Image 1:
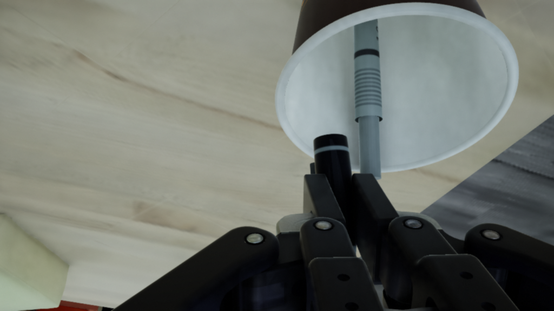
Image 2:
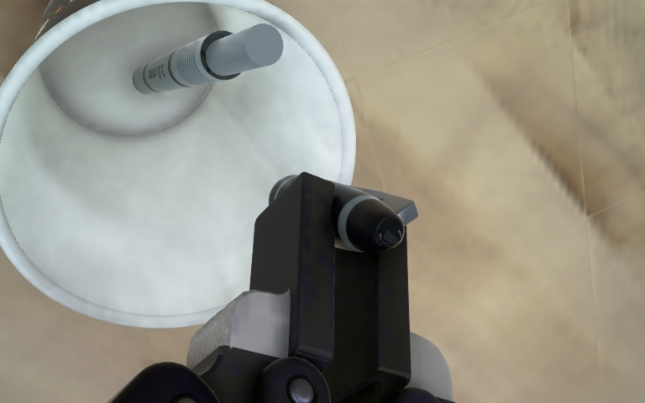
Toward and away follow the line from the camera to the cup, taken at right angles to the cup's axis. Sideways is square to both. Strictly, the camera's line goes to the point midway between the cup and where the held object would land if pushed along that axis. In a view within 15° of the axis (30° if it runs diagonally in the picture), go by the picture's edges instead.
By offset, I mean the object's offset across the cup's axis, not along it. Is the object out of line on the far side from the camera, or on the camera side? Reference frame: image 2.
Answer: On the far side from the camera, 13 mm.
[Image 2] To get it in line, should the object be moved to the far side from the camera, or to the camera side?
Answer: To the camera side, 13 mm.
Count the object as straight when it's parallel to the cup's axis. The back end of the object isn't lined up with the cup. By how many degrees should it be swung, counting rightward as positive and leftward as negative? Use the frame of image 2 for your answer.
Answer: -10.9°
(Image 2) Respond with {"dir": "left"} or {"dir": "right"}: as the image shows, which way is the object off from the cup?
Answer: {"dir": "right"}
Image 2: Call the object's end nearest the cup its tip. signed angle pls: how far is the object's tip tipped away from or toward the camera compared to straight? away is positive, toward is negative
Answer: +18.0°
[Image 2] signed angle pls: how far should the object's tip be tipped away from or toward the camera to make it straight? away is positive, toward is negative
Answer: -18.0°
